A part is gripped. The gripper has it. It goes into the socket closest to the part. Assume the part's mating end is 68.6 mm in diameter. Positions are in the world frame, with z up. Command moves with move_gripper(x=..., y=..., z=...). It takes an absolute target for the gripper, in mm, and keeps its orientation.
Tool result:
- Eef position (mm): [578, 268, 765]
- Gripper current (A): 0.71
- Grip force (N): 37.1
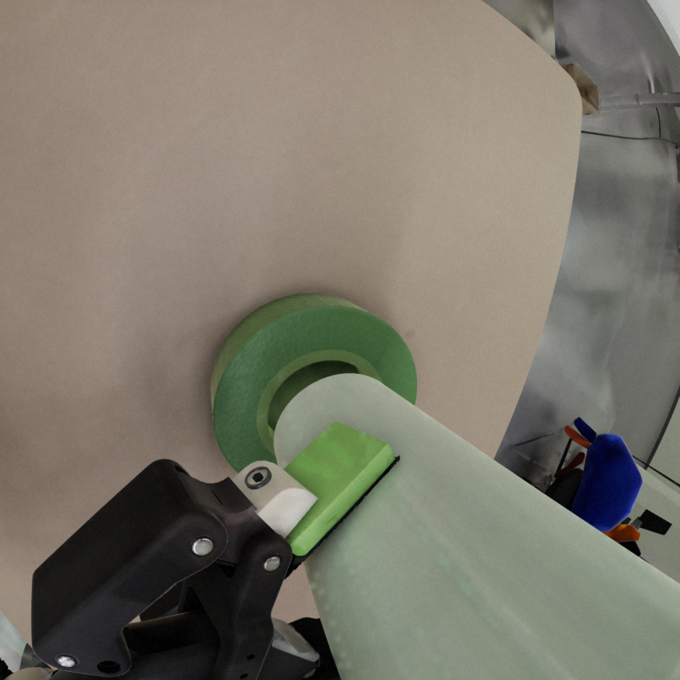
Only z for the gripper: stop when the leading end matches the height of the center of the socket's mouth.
move_gripper(x=578, y=268, z=727)
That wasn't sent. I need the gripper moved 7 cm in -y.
move_gripper(x=578, y=198, z=765)
